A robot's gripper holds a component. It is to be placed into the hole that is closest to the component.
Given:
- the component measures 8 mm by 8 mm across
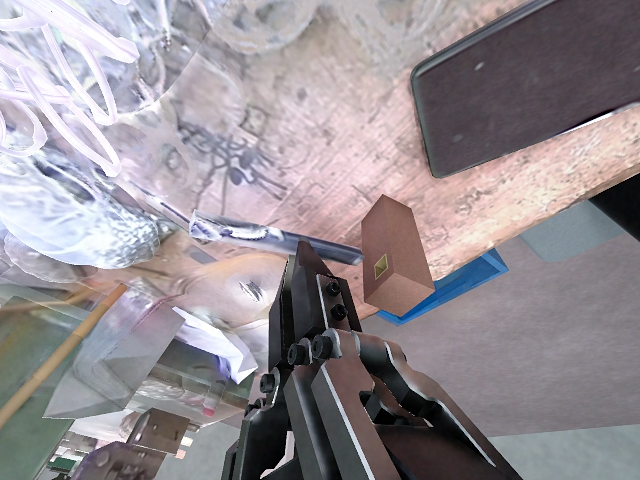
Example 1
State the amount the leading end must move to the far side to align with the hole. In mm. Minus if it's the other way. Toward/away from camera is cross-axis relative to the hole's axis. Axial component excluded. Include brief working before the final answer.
Leading end at [358, 257], hole at [380, 266]
Gap along the axis ≈ 16.2 mm
Pushed straight in, it lands at [380, 266]
Its miss has a component of 0.1 px to the far side
Scale that way ≈ 0.74 px/mm
Offset = 0.1 / 0.74 = 0.1 mm
Answer: -0.1
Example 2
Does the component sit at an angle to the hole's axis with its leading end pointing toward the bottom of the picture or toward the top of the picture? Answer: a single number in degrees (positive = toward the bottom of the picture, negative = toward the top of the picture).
-9
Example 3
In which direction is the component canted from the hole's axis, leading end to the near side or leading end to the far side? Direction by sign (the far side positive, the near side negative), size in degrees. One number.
23
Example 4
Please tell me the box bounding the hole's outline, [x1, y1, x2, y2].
[375, 254, 386, 278]
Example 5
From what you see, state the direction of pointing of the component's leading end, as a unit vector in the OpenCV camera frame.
[0.79, 0.18, 0.58]
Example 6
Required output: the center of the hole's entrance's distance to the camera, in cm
17.0 cm
